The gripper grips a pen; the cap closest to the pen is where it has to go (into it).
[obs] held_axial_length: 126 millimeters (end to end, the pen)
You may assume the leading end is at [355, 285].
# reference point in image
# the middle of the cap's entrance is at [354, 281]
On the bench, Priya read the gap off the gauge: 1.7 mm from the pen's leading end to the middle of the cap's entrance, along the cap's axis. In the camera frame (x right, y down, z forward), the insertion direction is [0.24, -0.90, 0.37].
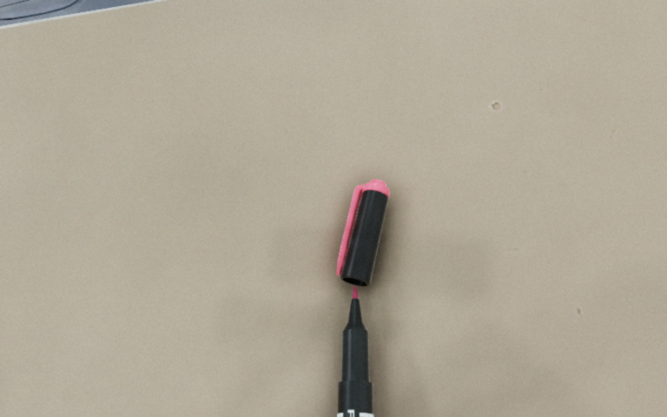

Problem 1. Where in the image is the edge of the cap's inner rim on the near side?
[355, 278]
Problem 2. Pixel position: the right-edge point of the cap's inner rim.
[367, 284]
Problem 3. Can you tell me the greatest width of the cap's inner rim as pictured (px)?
25 px
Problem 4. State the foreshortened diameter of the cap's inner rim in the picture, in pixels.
6 px
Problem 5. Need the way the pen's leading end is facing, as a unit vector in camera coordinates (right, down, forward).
[0.03, -0.85, 0.52]
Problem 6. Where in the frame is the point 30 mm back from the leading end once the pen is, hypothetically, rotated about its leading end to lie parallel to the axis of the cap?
[333, 377]
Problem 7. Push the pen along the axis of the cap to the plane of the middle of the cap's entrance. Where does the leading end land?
[356, 280]
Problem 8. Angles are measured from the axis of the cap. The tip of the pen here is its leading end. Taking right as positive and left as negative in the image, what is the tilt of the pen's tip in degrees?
-13°
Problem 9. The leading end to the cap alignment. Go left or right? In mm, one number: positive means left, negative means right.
+0.4
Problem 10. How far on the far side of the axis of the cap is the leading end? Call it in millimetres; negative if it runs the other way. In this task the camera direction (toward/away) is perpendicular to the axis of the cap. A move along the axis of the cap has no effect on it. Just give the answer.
-2.1
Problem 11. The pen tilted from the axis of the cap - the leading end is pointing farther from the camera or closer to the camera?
Farther
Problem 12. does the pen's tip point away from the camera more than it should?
yes
